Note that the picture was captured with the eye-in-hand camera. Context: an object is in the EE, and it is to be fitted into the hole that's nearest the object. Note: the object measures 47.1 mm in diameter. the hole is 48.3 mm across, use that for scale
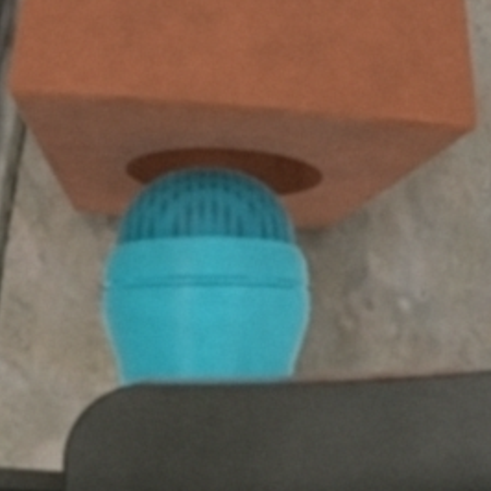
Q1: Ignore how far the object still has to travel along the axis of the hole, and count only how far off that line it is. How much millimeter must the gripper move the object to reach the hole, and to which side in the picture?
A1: 4.4 mm to the right

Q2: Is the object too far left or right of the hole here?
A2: left

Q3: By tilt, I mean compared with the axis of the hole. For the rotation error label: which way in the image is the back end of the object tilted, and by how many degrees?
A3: Right, 3°

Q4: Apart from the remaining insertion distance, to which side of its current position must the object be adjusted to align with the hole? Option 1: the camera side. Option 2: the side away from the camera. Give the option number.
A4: 2

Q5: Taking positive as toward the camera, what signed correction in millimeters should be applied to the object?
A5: -4.2 mm

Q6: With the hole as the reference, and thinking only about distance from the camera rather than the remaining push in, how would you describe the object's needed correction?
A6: Further from the camera
